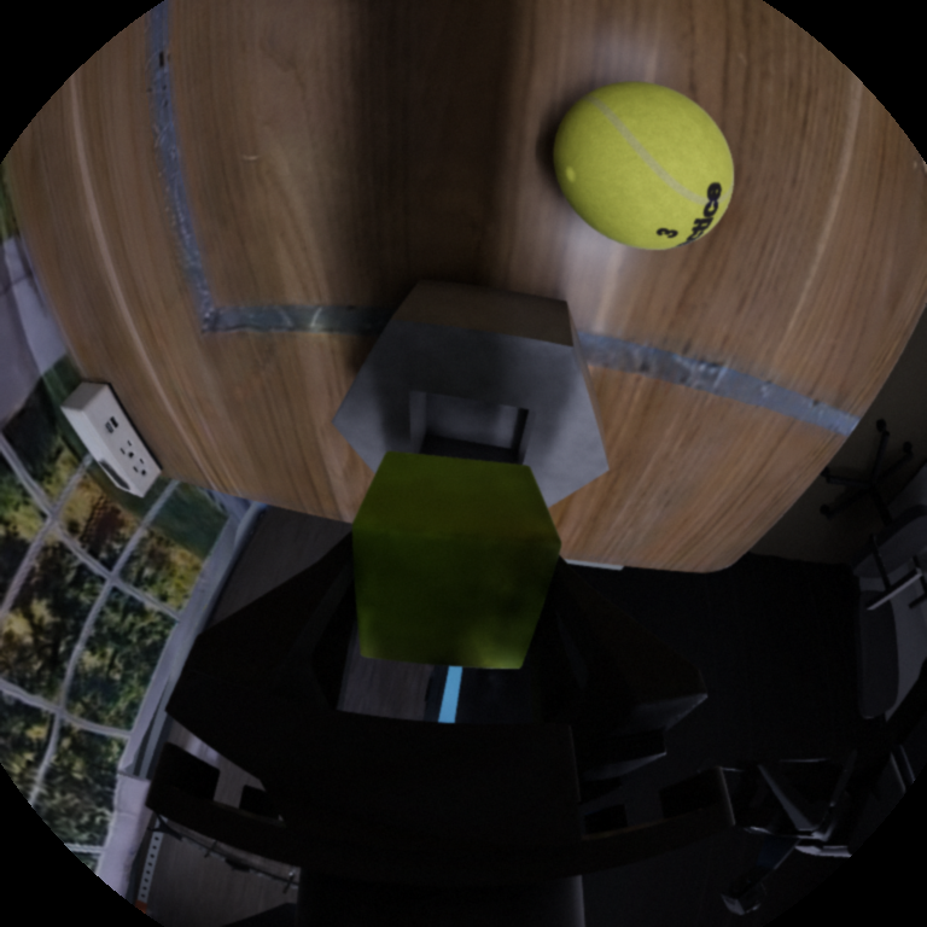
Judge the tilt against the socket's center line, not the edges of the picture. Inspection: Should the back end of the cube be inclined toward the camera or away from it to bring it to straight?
The back end should be inclined 26° away from the camera.
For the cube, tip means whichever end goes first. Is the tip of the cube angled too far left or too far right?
Too far left
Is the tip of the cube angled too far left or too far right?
Too far left
